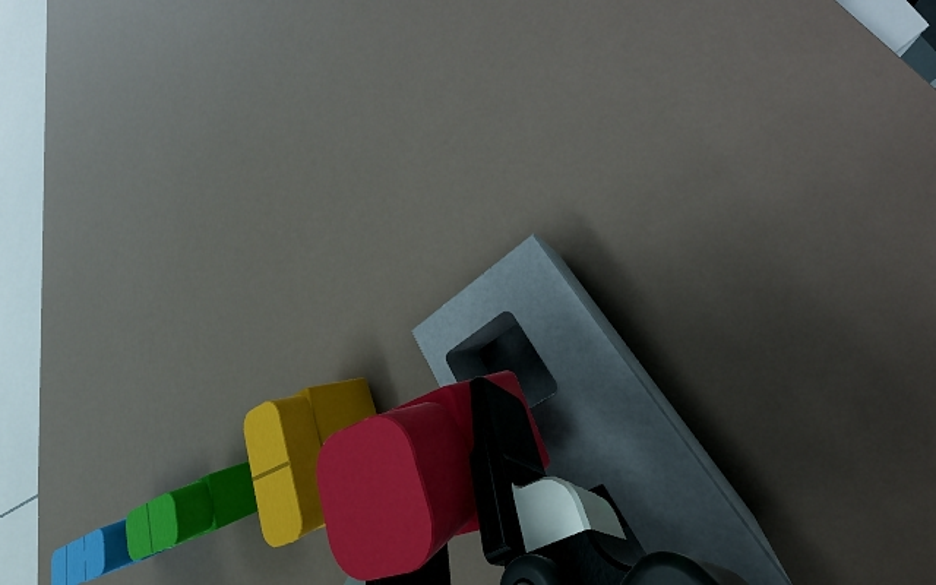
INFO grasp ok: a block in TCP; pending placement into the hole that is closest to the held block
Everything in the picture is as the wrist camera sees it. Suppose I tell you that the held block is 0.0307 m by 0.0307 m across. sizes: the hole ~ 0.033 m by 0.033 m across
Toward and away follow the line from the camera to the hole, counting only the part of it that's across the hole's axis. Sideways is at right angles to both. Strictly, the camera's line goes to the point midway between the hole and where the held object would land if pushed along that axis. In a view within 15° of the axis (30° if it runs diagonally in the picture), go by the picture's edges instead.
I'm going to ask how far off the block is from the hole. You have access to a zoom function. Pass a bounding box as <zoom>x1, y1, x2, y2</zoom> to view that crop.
<zoom>290, 180, 670, 560</zoom>
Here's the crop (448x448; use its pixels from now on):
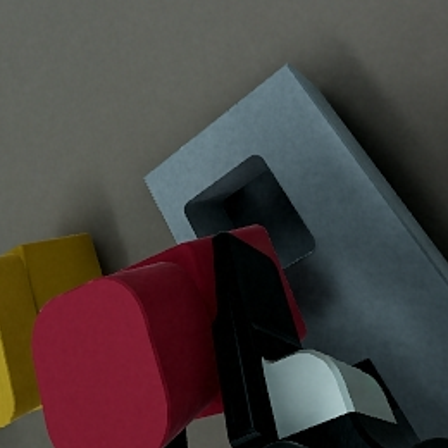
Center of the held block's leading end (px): (237, 294)
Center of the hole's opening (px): (244, 225)
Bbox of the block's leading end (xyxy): [176, 221, 311, 366]
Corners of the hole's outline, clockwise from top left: (180, 206), (258, 150), (319, 247), (230, 300)
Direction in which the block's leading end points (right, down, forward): [0.47, 0.12, 0.87]
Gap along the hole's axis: 10.7 mm
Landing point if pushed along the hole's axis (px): (251, 285)
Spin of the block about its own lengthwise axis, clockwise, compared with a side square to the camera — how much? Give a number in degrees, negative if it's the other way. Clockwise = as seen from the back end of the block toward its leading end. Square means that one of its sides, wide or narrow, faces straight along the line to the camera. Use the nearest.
7.2
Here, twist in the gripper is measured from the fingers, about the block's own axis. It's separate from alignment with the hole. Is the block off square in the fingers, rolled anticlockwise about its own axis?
No
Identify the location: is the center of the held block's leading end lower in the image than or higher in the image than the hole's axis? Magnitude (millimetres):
Lower, 16.9 mm
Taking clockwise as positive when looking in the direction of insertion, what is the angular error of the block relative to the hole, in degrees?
8.9°
